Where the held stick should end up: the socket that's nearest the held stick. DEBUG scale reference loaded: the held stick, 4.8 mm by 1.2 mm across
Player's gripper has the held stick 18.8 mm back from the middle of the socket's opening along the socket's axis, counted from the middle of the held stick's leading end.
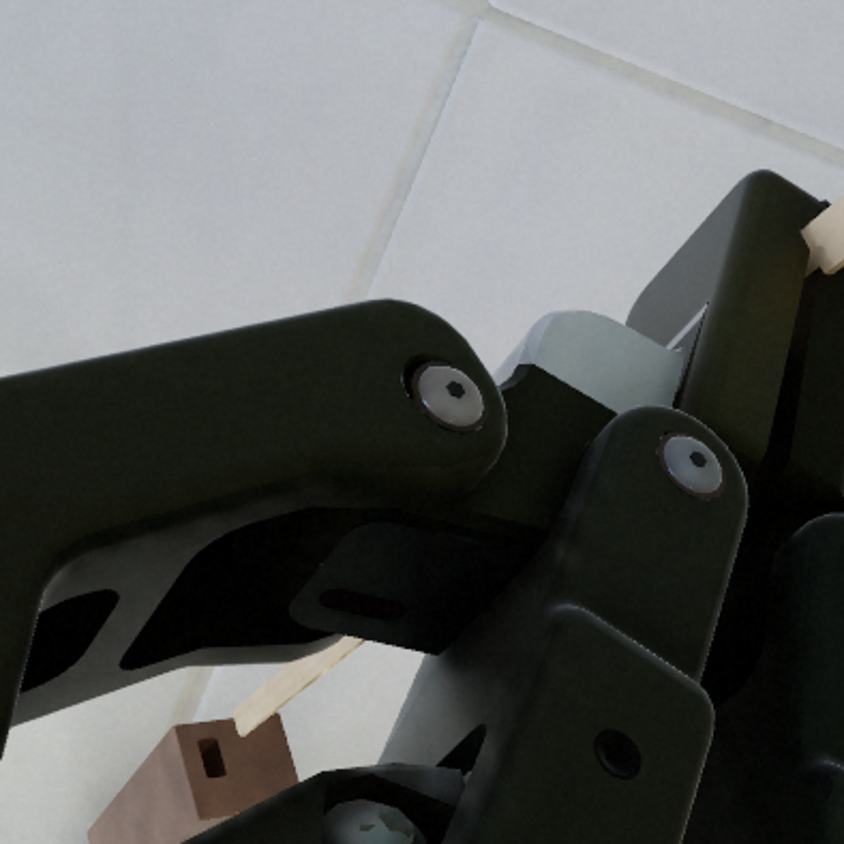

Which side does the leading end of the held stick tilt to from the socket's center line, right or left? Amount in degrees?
3° right
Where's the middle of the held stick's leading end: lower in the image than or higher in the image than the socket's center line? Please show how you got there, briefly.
Leading end at [238, 723], socket at [212, 757]
Gap along the axis ≈ 18.8 mm
Pushed straight in, it lands at [201, 765]
Its miss has a component of 10.0 px down in the image
Scale that way ≈ 5.27 px/mm
Offset = 10.0 / 5.27 = 1.9 mm
Answer: lower
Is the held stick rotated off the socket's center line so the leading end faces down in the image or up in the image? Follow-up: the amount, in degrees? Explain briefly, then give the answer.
Leading end at [238, 723]
30 mm back along its center line: [296, 675]
If it were straight, that would be at [307, 645]
The difference has a component of 31.1 px down in the image
At about 5.86 px/mm, that's 31.1 / 5.86 = 5.3 mm
Its tail end leans asin(5.3 / 30) = 10° that way, so its leading end points up in the image
Answer: 10° up
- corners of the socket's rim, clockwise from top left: [196, 739], [216, 737], [227, 775], [207, 778]
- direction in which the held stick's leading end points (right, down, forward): [-0.37, 0.31, 0.88]
